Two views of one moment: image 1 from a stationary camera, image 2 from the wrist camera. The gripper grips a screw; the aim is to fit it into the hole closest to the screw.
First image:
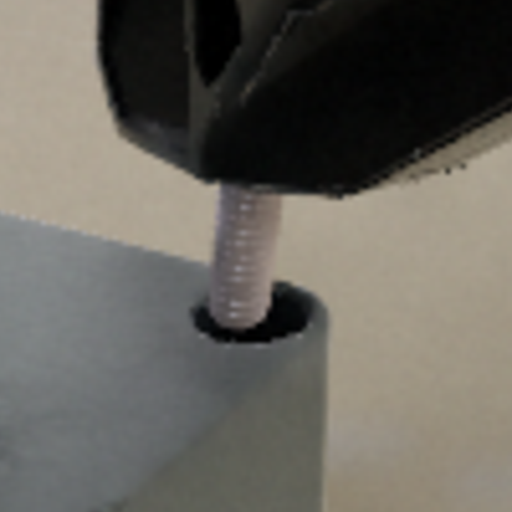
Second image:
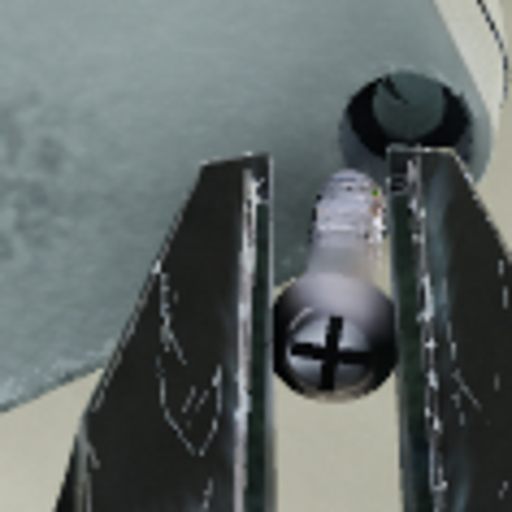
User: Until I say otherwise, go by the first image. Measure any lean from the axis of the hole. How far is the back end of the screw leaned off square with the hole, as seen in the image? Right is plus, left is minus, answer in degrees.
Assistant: 3°
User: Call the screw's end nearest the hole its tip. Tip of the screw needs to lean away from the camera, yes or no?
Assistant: No
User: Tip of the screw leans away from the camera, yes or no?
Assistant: Yes
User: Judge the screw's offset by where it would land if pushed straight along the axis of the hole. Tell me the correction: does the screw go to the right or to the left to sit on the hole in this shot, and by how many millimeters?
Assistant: To the right, 0.9 millimeters
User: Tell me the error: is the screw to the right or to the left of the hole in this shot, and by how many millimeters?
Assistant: To the left, 0.9 millimeters
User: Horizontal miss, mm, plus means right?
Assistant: -0.9 mm
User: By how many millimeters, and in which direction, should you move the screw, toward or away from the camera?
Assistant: 4.5 mm away from the camera
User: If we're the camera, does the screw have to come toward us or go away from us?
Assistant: away from us
